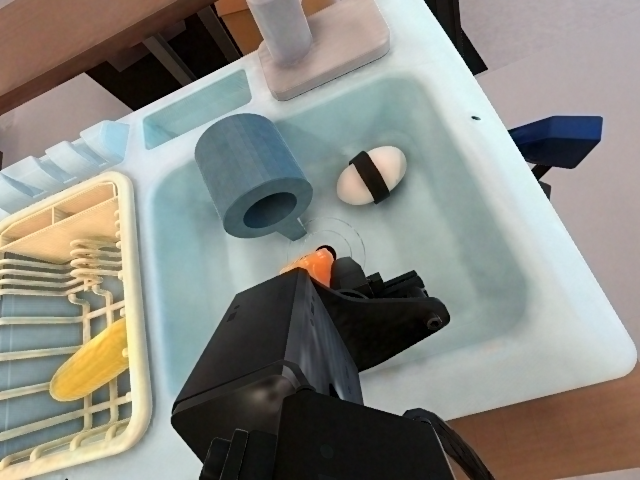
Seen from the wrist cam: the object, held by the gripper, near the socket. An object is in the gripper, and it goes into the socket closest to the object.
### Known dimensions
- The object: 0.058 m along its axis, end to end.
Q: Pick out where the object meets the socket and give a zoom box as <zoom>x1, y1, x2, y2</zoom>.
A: <zoom>180, 180, 320, 320</zoom>
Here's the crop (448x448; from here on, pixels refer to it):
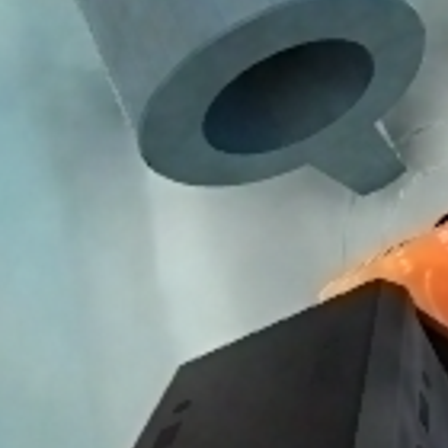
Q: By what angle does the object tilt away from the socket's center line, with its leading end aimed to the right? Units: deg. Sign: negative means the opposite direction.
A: 0
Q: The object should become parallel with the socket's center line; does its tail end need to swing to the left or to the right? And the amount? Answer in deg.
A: 0°
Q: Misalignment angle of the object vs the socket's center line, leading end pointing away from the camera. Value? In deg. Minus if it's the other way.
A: -16
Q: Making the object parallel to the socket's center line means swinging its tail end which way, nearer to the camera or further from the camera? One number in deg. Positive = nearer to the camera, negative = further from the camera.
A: 16
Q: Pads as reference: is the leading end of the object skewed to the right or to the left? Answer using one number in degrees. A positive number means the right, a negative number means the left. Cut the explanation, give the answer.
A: -4
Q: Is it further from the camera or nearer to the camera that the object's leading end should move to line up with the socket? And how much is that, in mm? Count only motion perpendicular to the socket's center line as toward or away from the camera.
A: nearer, 2.2 mm
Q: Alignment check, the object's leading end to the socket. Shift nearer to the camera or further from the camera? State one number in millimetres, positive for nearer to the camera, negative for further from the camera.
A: 2.2
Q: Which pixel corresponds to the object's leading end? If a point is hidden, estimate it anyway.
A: [390, 251]
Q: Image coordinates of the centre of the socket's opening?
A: [291, 100]
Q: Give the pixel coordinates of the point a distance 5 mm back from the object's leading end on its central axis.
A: [403, 276]
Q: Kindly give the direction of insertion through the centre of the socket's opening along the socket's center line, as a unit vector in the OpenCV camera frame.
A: [-0.46, -0.82, 0.34]
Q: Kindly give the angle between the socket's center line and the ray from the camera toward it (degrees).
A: 60°
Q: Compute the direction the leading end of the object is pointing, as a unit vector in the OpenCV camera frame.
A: [-0.47, -0.88, 0.07]
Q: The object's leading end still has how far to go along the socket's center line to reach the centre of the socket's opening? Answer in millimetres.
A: 35.4 mm
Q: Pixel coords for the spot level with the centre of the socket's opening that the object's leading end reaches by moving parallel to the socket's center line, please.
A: [309, 97]
